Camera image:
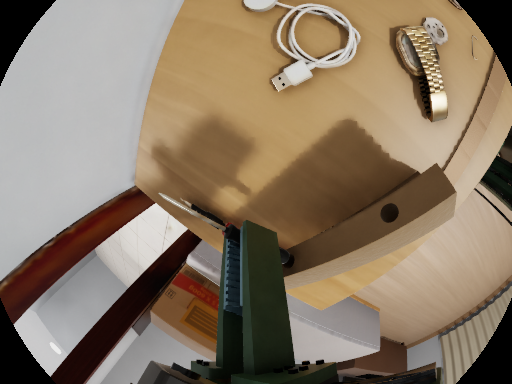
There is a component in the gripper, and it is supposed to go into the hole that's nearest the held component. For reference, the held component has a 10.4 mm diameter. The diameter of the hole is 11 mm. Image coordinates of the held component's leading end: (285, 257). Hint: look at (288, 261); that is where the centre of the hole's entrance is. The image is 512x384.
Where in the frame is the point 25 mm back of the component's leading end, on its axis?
(258, 245)

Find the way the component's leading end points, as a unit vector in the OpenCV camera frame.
[0.78, 0.49, 0.40]

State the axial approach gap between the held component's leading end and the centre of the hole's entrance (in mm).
3

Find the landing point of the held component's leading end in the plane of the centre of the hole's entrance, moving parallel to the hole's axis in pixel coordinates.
(288, 258)

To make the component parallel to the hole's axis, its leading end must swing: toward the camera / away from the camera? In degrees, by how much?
4° away

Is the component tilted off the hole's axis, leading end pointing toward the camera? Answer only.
yes

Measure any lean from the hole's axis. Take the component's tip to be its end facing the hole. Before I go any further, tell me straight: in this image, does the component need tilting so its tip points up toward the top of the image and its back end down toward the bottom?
Yes
